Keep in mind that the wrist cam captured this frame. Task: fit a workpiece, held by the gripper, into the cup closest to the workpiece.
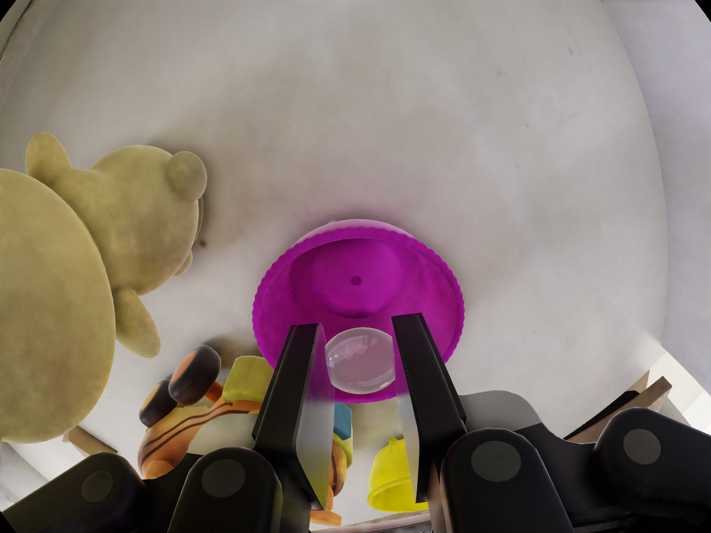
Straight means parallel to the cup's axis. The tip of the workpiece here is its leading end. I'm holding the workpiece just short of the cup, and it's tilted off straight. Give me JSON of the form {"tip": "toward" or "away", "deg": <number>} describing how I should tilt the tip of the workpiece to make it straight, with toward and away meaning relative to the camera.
{"tip": "toward", "deg": 4.0}
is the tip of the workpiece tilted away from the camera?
yes
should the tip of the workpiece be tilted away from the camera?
no
